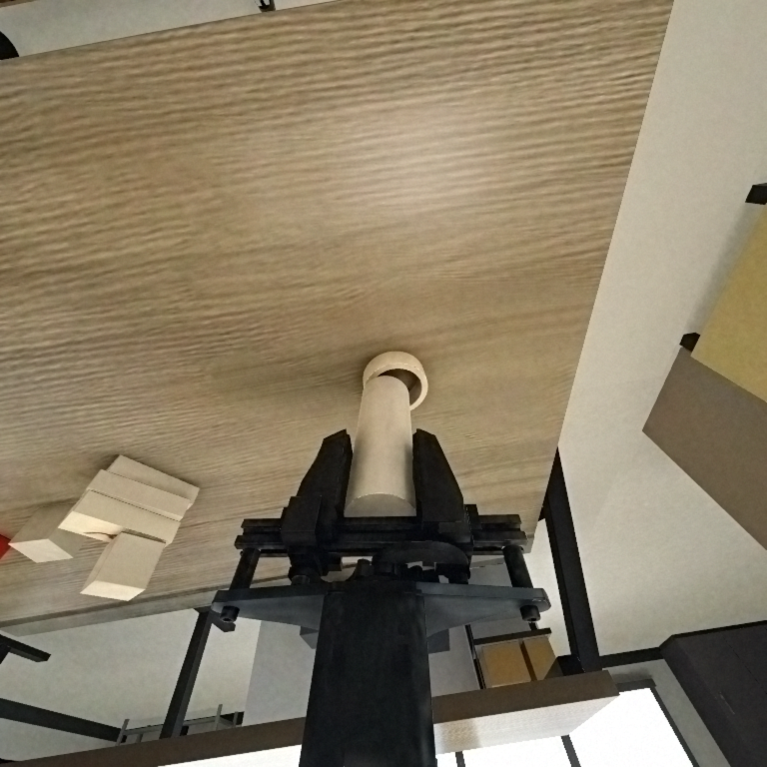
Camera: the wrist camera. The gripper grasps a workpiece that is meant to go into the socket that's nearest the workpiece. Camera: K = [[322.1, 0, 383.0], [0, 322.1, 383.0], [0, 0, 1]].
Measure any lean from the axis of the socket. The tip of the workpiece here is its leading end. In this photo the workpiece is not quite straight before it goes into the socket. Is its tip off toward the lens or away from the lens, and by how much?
Away from the lens, 7°
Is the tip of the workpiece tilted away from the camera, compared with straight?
Yes
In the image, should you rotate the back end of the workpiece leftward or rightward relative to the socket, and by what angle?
Rightward, 6°
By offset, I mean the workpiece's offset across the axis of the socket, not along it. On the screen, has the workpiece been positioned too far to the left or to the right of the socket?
It has been positioned too far to the left.
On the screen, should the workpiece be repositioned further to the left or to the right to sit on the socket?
It should be repositioned further to the right.
